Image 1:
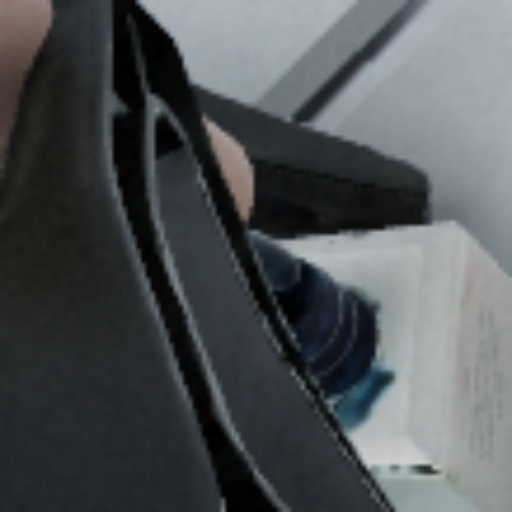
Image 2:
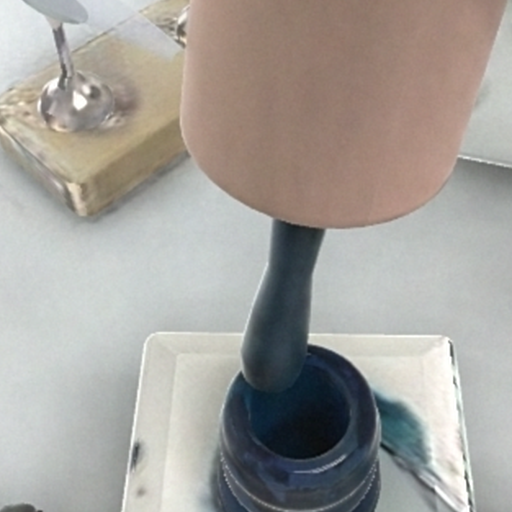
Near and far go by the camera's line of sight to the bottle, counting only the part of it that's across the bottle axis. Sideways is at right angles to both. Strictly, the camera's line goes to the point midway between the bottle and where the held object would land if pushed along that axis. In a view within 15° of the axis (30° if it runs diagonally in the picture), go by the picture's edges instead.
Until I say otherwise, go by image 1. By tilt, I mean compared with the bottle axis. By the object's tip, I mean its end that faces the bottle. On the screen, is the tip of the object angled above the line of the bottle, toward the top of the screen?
Yes
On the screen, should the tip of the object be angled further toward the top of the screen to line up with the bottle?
No
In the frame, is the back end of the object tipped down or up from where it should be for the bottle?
down
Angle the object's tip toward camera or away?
toward
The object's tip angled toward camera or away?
away
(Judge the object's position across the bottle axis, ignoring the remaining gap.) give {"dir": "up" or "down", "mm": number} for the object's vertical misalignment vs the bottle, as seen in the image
{"dir": "up", "mm": 3.0}
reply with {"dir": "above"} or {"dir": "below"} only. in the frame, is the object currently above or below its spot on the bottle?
{"dir": "above"}
